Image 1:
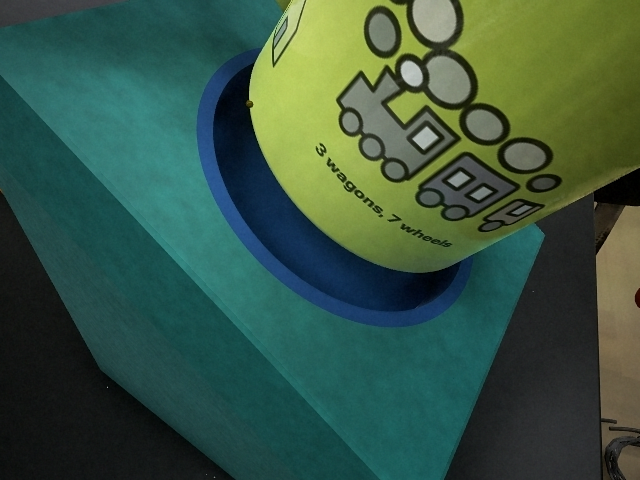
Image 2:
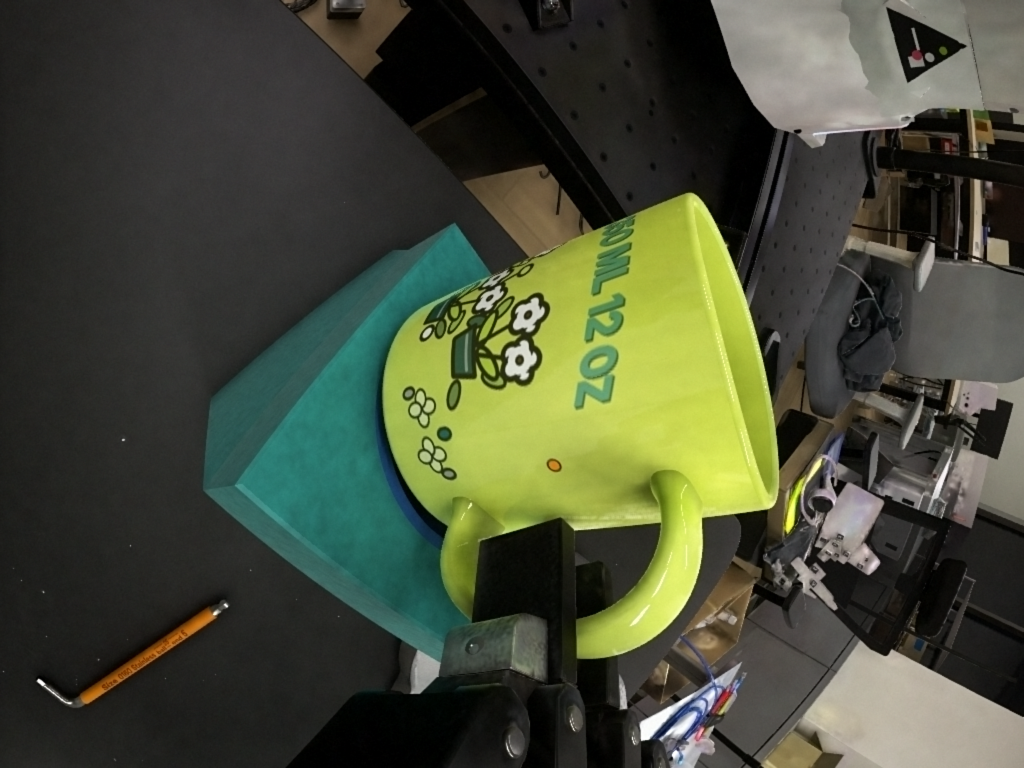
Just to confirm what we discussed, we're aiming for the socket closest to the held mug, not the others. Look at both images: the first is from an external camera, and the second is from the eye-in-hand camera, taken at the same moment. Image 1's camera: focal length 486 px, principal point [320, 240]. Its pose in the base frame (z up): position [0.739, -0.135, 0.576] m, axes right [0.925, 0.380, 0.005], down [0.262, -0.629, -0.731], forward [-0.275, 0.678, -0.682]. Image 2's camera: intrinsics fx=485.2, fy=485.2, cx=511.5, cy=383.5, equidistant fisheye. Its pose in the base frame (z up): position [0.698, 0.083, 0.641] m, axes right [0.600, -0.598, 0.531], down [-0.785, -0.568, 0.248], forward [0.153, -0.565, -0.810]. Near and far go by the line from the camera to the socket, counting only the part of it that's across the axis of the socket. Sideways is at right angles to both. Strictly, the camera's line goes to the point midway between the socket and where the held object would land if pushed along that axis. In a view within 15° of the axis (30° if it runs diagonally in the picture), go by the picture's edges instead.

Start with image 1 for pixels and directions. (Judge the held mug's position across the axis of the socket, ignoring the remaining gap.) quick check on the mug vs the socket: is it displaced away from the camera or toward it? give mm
away from the camera, 9.8 mm

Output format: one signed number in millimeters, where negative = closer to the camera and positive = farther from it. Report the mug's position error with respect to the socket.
9.8

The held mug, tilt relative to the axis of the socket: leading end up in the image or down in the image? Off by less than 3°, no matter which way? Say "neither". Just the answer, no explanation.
neither

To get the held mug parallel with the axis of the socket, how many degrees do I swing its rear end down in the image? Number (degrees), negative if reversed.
-1

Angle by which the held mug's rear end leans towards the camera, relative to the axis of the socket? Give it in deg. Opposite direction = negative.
+1
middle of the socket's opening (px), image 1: [354, 171]
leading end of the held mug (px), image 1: [374, 145]
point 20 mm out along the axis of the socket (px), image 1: [397, 129]
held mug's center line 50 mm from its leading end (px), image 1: [509, 19]
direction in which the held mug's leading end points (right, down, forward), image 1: [-0.52, 0.42, 0.74]
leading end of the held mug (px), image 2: [472, 415]
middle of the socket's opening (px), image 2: [479, 432]
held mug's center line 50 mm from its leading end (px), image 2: [598, 384]
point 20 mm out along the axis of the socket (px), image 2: [522, 423]
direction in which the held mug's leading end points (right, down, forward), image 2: [-0.80, 0.23, 0.55]
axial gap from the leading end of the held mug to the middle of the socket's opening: 4.7 mm
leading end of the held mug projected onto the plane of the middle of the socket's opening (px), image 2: [462, 418]
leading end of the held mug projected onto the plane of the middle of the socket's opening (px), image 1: [365, 154]

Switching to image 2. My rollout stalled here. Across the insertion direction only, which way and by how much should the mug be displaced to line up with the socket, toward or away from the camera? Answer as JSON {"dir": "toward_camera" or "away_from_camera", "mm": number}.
{"dir": "away_from_camera", "mm": 7.4}
